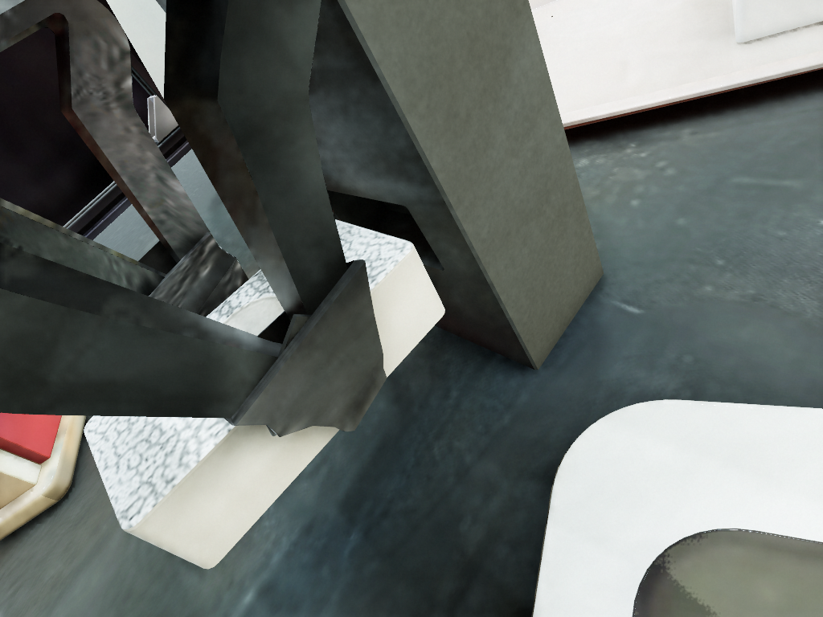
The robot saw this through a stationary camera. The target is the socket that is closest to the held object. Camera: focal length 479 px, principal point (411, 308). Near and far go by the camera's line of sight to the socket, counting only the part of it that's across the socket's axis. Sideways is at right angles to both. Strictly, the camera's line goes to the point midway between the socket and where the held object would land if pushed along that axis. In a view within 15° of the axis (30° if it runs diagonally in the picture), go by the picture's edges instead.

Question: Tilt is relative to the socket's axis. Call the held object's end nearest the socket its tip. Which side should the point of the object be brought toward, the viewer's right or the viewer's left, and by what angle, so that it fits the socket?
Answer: The viewer's left, 5°

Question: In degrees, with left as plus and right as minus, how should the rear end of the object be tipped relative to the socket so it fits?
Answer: -5°

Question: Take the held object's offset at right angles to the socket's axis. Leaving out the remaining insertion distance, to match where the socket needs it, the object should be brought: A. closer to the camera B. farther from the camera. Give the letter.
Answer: B

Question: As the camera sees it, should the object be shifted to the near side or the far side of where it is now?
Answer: the far side

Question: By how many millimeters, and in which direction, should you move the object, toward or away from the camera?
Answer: 8.1 mm away from the camera

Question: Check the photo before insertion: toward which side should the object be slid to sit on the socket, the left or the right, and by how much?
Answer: The left, 6.2 mm

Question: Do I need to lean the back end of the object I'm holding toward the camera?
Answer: No.

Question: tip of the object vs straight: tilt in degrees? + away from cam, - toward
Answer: +3°

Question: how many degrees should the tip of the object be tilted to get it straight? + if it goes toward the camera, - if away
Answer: +3°
